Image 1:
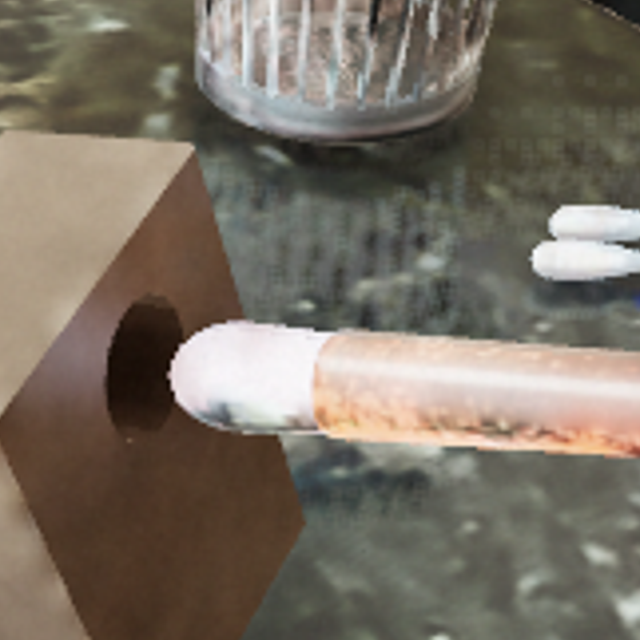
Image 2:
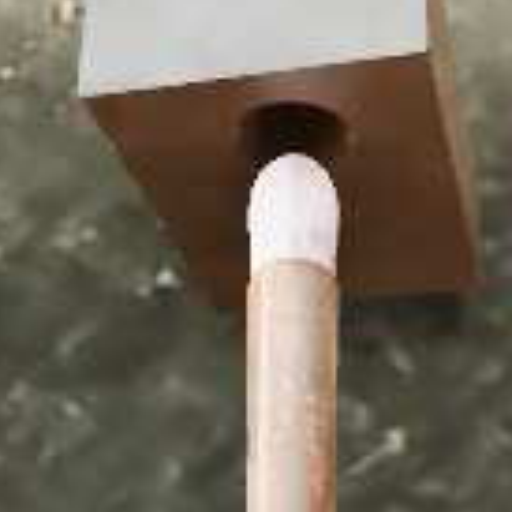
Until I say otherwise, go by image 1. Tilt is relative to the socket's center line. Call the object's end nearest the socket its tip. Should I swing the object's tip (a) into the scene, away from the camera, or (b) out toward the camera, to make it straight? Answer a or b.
b
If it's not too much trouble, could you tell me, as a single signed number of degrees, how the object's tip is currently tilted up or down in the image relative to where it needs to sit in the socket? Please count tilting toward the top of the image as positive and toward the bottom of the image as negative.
-4°
